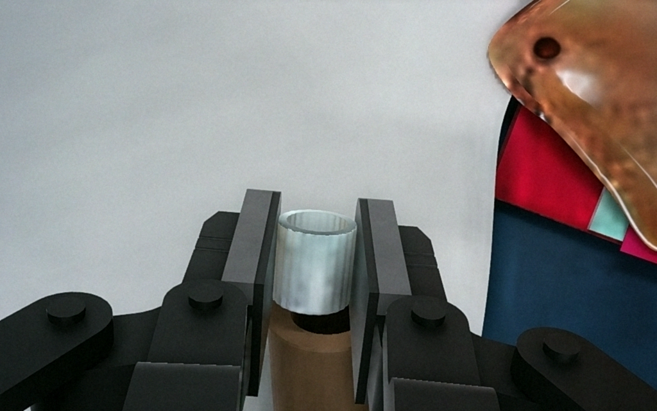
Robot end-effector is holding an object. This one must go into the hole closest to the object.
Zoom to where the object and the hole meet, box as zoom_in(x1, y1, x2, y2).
zoom_in(210, 181, 440, 411)
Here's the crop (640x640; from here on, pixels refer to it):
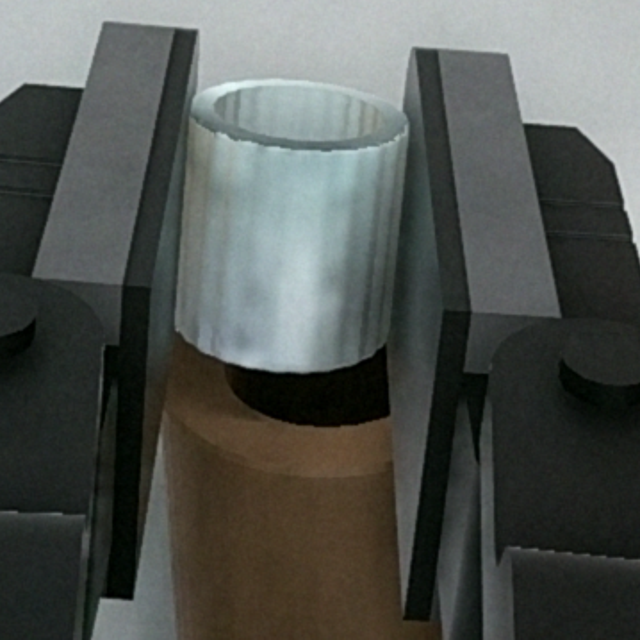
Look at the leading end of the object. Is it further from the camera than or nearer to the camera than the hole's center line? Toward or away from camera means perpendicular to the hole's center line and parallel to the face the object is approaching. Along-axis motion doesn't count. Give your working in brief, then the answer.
Leading end at (280, 330), hole at (331, 363)
Gap along the axis ≈ 7.7 mm
Pushed straight in, it lands at (283, 418)
Its miss has a component of 52.8 px nearer to the camera
Scale that way ≈ 7.71 px/mm
Offset = 52.8 / 7.71 = 6.8 mm
Answer: nearer
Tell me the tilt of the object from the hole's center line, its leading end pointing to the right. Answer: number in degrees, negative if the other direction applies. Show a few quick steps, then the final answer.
Leading end at (280, 330)
10 mm back along its center line: (291, 199)
If it were straight, that would be at (274, 209)
The difference has a component of 17.0 px to the right
At about 14.24 px/mm, that's 17.0 / 14.24 = 1.2 mm
Its back end leans asin(1.2 / 10) = 7° that way, so its leading end points to the left
Answer: -7
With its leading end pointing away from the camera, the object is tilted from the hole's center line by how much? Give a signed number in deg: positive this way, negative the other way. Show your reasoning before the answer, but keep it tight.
If it were straight, the object would be seen about 57° from end-on
It's seen about 66° from end-on
Its back end leans 66 - 57 = 9° further from the camera, so its leading end points nearer to the camera
Answer: -9
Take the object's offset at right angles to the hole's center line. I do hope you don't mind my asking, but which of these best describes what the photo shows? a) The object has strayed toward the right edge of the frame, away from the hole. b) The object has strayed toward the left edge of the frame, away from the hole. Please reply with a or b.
b
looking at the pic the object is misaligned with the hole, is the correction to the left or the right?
to the right
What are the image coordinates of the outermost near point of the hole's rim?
(334, 427)
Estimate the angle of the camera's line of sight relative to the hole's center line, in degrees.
56 deg
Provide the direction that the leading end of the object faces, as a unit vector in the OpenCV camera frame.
[-0.09, 0.95, 0.29]
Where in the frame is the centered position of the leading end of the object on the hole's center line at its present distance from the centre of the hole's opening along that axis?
(328, 277)
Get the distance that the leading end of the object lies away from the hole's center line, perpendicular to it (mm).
7.8 mm
